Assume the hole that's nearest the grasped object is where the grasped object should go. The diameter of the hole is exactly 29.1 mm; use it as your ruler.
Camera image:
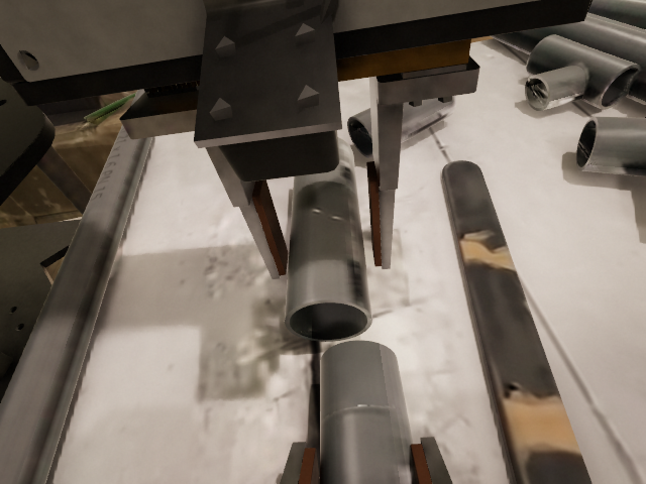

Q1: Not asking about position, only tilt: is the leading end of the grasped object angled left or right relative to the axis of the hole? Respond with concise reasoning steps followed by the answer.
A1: Leading end at (358, 363)
30 mm back along its center line: (364, 457)
If it were straight, that would be at (366, 463)
The difference has a component of 2.8 px left
At about 3.47 px/mm, that's 2.8 / 3.47 = 0.8 mm
Its back end leans asin(0.8 / 30) = 2° that way, so its leading end points right
So: right
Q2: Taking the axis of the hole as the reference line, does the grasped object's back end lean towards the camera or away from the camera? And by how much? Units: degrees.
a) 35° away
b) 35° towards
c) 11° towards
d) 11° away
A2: c
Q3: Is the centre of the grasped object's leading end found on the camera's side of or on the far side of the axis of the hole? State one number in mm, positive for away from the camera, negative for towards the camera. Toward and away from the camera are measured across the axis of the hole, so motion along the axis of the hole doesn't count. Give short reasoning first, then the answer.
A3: Leading end at (358, 363), hole at (328, 321)
Gap along the axis ≈ 15.5 mm
Pushed straight in, it lands at (355, 322)
Its miss has a component of 2.1 px away from the camera
Scale that way ≈ 1.24 px/mm
Offset = 2.1 / 1.24 = 1.7 mm
So: 1.7
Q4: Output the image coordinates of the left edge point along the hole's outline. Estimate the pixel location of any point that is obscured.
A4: (289, 323)
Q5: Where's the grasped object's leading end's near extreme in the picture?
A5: (358, 339)
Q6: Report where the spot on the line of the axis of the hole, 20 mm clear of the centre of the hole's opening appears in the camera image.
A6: (329, 375)
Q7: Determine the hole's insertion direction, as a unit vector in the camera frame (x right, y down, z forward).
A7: [-0.01, -0.77, 0.64]
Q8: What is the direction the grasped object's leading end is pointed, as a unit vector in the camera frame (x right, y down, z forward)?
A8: [0.03, -0.63, 0.78]
